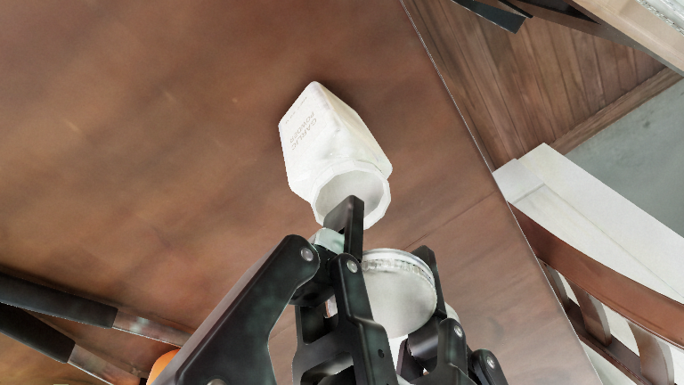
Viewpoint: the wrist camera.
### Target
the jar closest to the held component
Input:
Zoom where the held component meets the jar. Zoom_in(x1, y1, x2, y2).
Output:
zoom_in(240, 140, 480, 380)
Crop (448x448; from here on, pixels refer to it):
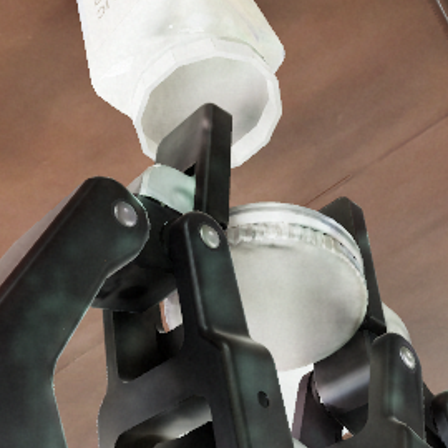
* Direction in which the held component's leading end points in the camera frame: [-0.01, -0.54, 0.84]
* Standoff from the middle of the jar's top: 39 mm
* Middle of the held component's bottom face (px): [261, 276]
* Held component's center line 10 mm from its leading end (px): [265, 313]
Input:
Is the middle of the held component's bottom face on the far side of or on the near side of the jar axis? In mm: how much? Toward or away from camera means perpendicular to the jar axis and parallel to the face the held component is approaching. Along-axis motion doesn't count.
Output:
Far side, 16 mm
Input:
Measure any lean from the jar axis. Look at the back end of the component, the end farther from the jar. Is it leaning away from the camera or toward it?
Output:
Toward it
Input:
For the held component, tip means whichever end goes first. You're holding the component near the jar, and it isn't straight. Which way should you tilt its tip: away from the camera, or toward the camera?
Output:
toward
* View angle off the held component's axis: 47°
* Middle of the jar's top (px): [210, 117]
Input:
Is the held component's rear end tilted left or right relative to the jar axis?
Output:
Left
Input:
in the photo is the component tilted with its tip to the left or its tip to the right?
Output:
right
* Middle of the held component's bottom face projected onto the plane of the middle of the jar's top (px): [217, 164]
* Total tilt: 12°
